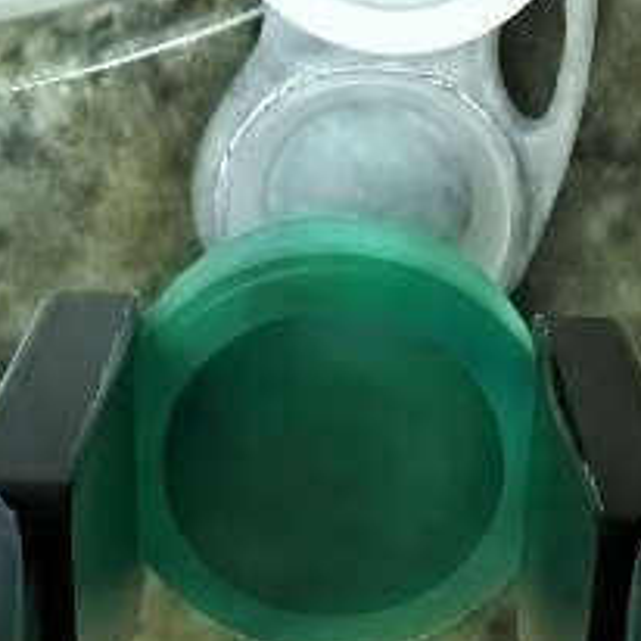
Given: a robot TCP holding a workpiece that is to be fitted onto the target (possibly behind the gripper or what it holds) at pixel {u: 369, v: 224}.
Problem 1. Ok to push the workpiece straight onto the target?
Not yet. Swing the workpiece's rear end 3 degrees toward the viewer, pivoting on its leading end. Move the workpiece 1.9 mm to the right and 6.1 mm toward the viewer. Then slide it straight on.
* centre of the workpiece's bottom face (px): (334, 412)
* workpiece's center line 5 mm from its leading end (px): (333, 443)
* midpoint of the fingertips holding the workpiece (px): (334, 422)
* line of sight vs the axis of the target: 17 degrees
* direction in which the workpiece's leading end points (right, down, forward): [0.00, -0.39, 0.92]
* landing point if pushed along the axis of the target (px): (343, 289)
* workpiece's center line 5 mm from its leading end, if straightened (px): (332, 439)
